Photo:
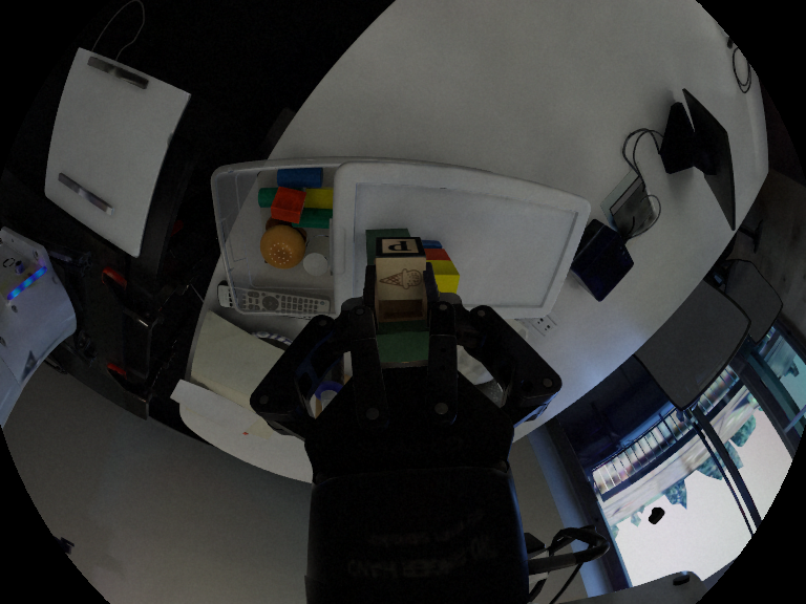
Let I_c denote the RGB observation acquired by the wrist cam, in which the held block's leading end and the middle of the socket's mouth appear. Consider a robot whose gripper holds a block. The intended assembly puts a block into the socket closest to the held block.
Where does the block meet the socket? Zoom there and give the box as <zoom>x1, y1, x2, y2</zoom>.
<zoom>330, 240, 450, 360</zoom>
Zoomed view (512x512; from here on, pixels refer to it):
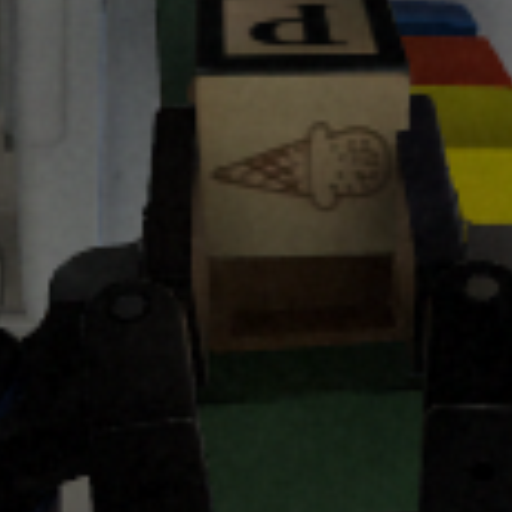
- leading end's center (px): [295, 205]
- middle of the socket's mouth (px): [319, 273]
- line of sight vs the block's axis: 57°
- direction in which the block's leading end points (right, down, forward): [-0.02, 0.81, 0.58]
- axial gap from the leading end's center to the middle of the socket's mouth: 13 mm
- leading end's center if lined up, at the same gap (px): [321, 205]
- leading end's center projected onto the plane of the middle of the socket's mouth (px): [294, 273]
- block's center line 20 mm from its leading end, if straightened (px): [297, 91]
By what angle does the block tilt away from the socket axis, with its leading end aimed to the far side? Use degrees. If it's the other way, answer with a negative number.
0
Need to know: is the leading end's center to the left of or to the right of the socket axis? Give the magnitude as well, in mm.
4 mm left
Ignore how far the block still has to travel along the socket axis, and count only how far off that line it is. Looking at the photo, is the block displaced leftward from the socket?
Yes
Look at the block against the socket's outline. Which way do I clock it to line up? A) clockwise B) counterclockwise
B
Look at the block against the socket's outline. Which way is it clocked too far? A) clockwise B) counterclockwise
A
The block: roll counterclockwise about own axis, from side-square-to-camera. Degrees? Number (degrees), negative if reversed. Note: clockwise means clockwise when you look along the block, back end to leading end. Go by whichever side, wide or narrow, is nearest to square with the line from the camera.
+4
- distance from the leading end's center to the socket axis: 4 mm
